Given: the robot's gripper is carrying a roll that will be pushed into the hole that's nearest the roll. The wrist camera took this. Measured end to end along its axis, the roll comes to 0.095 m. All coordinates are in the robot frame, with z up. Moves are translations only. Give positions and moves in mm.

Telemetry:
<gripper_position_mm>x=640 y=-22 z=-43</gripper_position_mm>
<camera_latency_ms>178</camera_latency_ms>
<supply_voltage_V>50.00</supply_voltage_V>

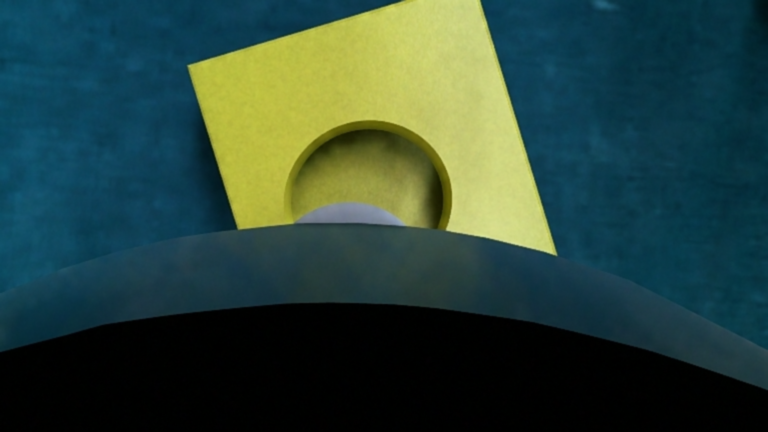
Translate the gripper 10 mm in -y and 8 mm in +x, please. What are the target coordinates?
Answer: x=648 y=-32 z=-43
